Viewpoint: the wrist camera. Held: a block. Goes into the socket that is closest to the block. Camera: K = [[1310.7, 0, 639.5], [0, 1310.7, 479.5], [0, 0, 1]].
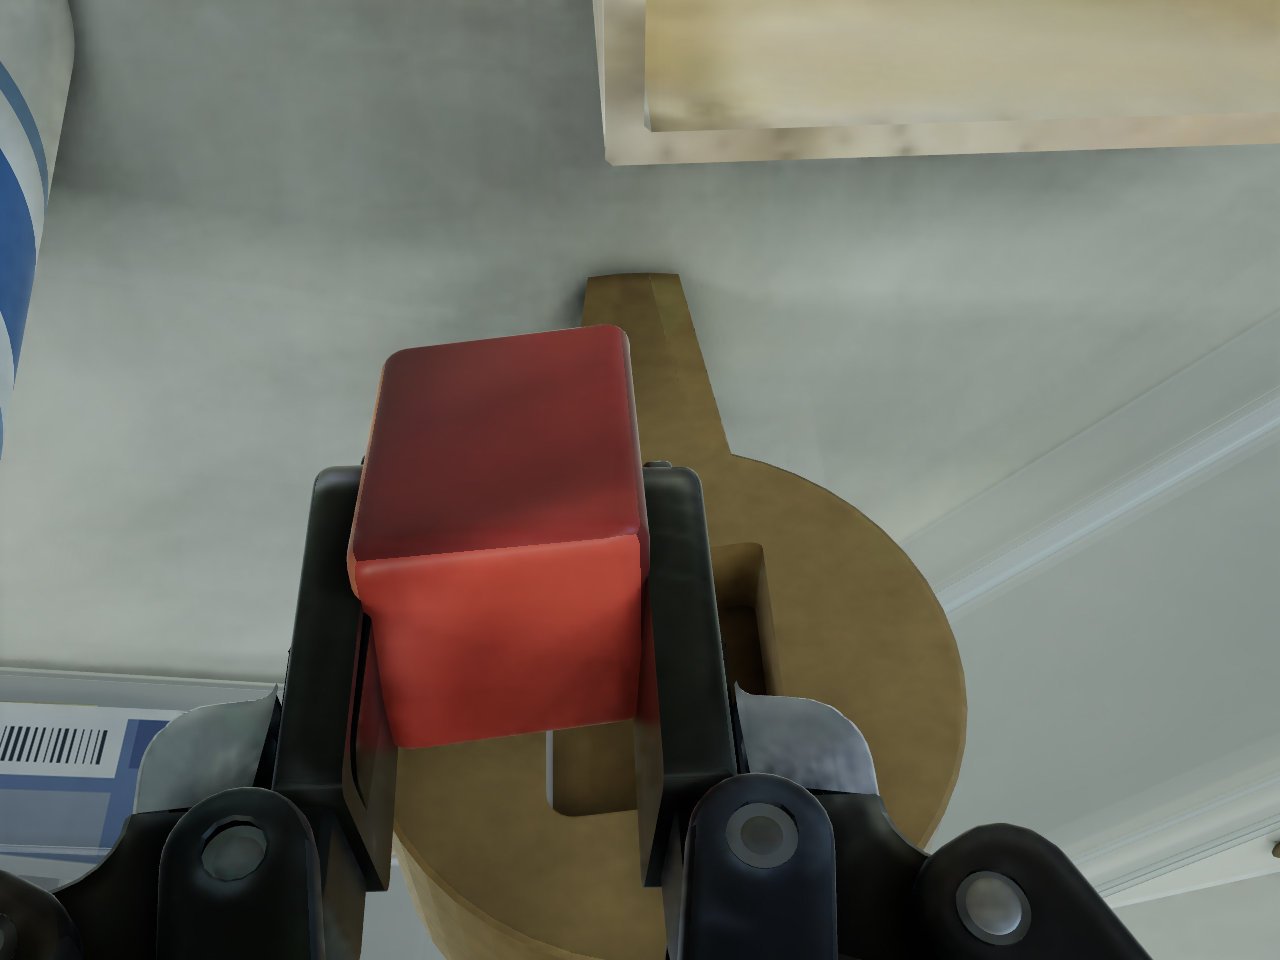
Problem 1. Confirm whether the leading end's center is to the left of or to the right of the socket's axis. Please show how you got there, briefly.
Leading end at [522, 622], socket at [662, 669]
Gap along the axis ≈ 33.9 mm
Pushed straight in, it lands at [541, 765]
Its miss has a component of 125.8 px to the left
Scale that way ≈ 7.3 px/mm
Offset = 125.8 / 7.3 = 17.2 mm
Final answer: left
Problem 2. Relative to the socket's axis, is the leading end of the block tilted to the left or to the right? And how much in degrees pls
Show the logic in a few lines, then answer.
Leading end at [522, 622]
20 mm back along its center line: [507, 485]
If it were straight, that would be at [509, 511]
The difference has a component of 1.8 px to the left
At about 9.73 px/mm, that's 1.8 / 9.73 = 0.2 mm
Its rear end leans asin(0.2 / 20) = 1° that way, so its leading end points to the right
Final answer: right, 1°
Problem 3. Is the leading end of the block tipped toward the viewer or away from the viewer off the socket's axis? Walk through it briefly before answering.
If it were straight, the block would be seen about 34° from end-on
It's seen about 45° from end-on
Its rear end leans 45 - 34 = 11° away from the viewer, so its leading end points toward the viewer
Final answer: toward
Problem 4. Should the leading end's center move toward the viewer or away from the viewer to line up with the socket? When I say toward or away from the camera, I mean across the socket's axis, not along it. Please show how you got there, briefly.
Leading end at [522, 622], socket at [662, 669]
Gap along the axis ≈ 33.9 mm
Pushed straight in, it lands at [541, 765]
Its miss has a component of 89.4 px toward the viewer
Scale that way ≈ 6.41 px/mm
Offset = 89.4 / 6.41 = 13.9 mm
Final answer: away
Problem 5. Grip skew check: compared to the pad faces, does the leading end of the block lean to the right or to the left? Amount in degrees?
right, 3°
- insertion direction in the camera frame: [0.00, 0.65, 0.76]
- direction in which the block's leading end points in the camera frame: [0.02, 0.78, 0.63]
